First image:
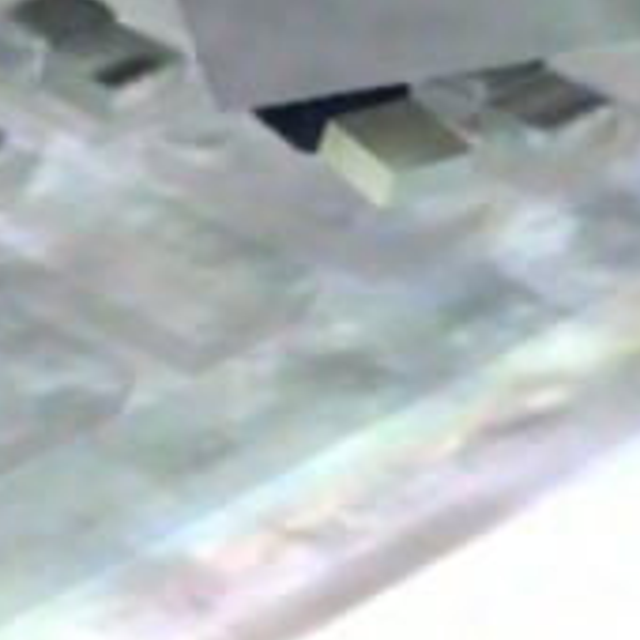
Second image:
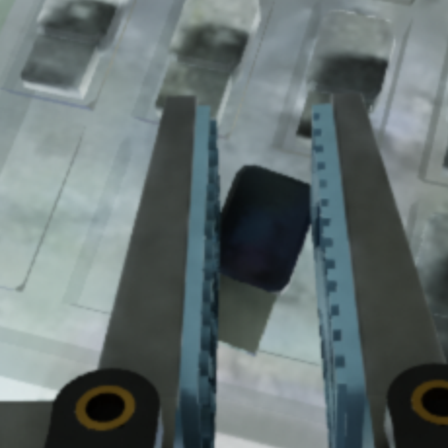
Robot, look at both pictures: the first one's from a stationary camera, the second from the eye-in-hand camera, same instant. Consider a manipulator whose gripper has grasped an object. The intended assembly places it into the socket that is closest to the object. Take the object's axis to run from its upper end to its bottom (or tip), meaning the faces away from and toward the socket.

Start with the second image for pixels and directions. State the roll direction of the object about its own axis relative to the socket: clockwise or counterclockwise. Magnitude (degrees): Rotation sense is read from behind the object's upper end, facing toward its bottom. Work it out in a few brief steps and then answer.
Across its bottom, its midline runs from [211, 248] to [292, 277]
Matched to the socket, that would run from [210, 252] to [294, 273]
So it's rolled about 6° clockwise
=> 6 degrees clockwise

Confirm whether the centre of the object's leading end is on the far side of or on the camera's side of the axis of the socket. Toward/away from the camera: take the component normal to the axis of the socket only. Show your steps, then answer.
The second image: bottom at [252, 262], socket at [294, 261]
The first image: bottom at [325, 129], socket at [316, 161]
Let g be the gap along the axis, d the offset away from the second image's camera, and s the offset to the right in the second image
s ≈ -7.2 mm
In the second image it looks -0.1 mm out along the axis: 0.4 g + 0.92 d + 0.04 s = -0.1
In the first image it looks 3.4 mm out along the axis: 0.88 g + 0.16 d + 0.45 s = 3.4
Solving: g = 8.2 mm, d = -3.3 mm
=> camera's side

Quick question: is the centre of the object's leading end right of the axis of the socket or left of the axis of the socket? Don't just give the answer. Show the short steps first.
Bottom at [252, 262], socket at [294, 261]
Gap along the axis ≈ 8.1 mm
Pushed straight in, it lands at [254, 281]
Its miss has a component of 41.3 px left
Scale that way ≈ 5.77 px/mm
Offset = 41.3 / 5.77 = 7.2 mm
=> left

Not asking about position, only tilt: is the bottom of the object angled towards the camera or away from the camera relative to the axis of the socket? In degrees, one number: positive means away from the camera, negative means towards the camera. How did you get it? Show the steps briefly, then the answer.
If it were straight, the object would be seen about 23° from end-on
It's seen about 11° from end-on
Its upper end leans 23 - 11 = 12° towards the camera, so its bottom points away from the camera
=> +12

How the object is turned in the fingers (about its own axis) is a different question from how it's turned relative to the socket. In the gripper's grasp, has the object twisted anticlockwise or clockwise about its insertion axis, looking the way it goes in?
Clockwise

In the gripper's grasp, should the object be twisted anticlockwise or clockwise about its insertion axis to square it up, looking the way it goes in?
Anticlockwise

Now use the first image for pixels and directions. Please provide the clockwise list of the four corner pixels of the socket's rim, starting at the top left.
[131, 131], [255, 74], [503, 192], [381, 254]

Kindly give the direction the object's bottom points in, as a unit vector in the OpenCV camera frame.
[-0.29, 0.81, 0.50]

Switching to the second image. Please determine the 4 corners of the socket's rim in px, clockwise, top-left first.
[265, 164], [370, 187], [325, 367], [212, 339]

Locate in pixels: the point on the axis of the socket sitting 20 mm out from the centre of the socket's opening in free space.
[292, 211]

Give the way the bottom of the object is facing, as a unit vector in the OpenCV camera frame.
[0.01, 0.28, 0.96]

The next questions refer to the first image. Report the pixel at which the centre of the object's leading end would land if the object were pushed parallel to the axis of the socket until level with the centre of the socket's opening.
[319, 198]

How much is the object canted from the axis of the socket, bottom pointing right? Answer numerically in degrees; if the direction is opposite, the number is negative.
-12

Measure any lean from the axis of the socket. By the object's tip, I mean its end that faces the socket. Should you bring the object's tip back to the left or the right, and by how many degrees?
The right, 12°
